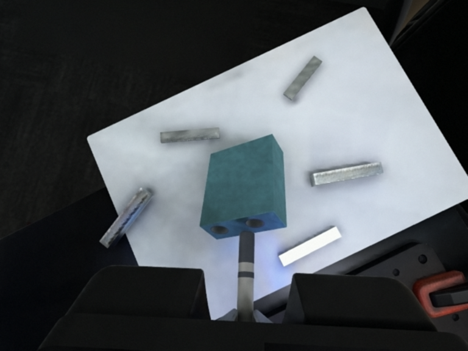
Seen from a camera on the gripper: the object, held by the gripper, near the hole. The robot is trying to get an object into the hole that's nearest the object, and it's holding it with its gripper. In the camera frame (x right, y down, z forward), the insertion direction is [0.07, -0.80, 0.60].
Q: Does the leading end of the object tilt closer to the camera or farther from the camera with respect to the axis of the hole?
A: Closer
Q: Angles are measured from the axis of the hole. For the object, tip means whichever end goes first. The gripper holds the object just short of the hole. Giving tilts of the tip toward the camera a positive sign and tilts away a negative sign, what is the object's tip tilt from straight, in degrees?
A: +10°
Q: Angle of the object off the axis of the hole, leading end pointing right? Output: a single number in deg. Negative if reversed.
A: -1
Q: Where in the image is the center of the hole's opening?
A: (254, 223)
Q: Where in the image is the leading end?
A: (247, 232)
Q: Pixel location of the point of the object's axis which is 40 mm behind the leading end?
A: (245, 305)
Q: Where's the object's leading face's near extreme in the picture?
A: (247, 230)
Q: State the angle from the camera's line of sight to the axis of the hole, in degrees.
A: 62 deg
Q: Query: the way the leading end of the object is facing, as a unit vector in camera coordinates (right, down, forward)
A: [0.05, -0.89, 0.46]
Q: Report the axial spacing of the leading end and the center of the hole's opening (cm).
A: 0.66 cm
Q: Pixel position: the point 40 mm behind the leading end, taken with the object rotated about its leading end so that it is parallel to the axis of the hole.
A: (244, 303)
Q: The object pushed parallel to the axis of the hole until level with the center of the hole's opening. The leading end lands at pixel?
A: (247, 222)
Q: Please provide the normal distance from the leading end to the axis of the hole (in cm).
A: 0.46 cm
